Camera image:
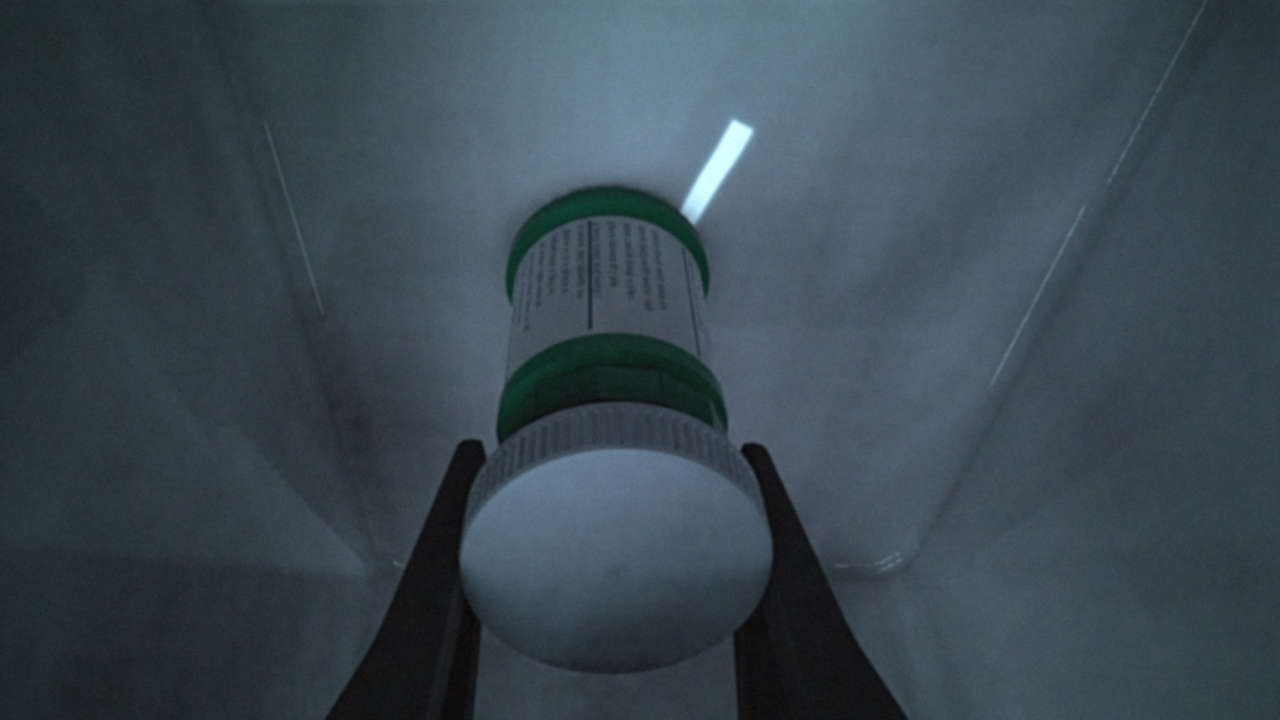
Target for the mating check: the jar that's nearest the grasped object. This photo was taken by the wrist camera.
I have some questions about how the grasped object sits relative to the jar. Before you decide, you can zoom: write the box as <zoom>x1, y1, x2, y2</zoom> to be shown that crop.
<zoom>430, 330, 820, 720</zoom>
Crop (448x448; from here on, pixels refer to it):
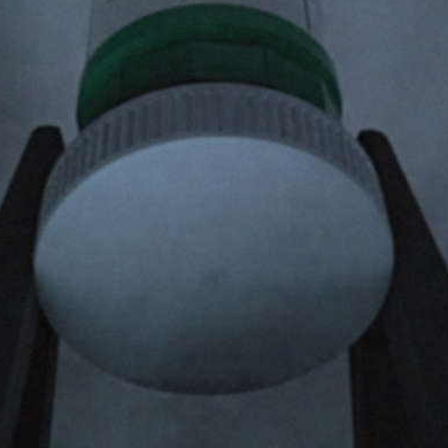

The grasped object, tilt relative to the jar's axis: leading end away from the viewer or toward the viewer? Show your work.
If it were straight, the grasped object would be seen about 56° from end-on
It's seen about 43° from end-on
Its rear end leans 56 - 43 = 13° toward the viewer, so its leading end points away from the viewer
Answer: away

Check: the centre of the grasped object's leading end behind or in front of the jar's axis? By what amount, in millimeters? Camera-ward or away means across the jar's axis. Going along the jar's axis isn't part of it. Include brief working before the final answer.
Leading end at (213, 223), jar at (211, 170)
Gap along the axis ≈ 9.3 mm
Pushed straight on, it lands at (211, 162)
Its miss has a component of 8.0 px toward the viewer
Scale that way ≈ 4.77 px/mm
Offset = 8.0 / 4.77 = 1.7 mm
Answer: 1.7 mm in front
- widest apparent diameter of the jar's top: 270 px
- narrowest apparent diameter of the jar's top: 165 px
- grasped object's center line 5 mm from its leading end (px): (214, 253)
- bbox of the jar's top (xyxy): [76, 79, 345, 245]
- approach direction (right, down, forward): [-0.05, -0.69, 0.72]
